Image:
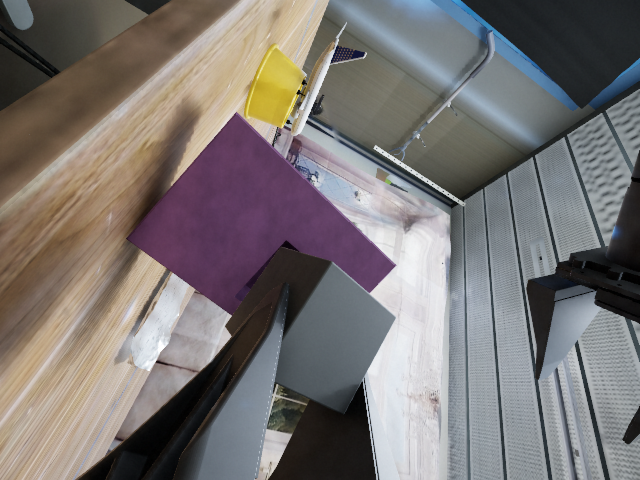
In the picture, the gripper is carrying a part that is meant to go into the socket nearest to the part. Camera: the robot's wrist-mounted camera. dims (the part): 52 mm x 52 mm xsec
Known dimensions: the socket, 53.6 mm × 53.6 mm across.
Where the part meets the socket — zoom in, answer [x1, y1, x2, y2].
[160, 180, 370, 390]
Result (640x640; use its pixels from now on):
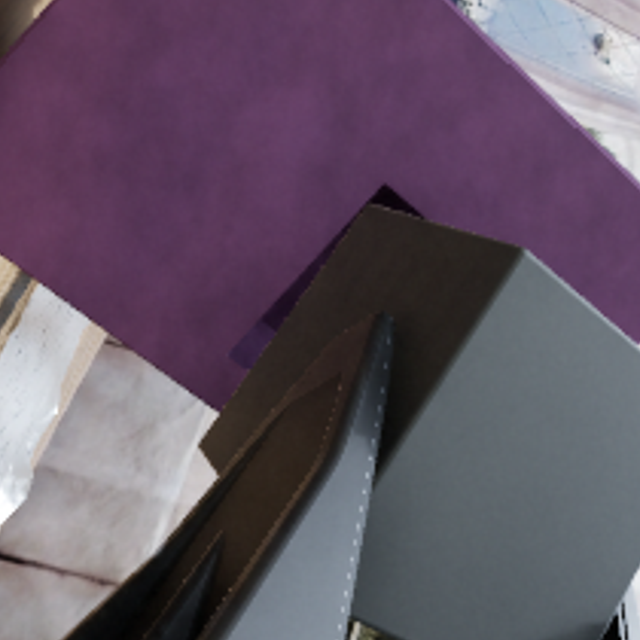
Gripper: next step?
Tilt the part's tail end 24 degrees to the left and 4 degrees away from the viewer, pivoting on its leading end. Move the part 2.1 mm to the right and 4.9 mm away from the viewer. Then push it straight in.
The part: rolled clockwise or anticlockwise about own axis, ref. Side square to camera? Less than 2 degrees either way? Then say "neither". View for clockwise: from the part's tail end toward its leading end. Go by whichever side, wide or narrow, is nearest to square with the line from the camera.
neither
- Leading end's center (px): (387, 386)
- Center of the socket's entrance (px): (393, 341)
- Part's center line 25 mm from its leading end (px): (450, 430)
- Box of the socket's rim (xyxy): [226, 182, 552, 487]
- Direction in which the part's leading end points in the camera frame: [-0.53, -0.10, 0.84]
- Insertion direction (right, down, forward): [-0.14, -0.22, 0.97]
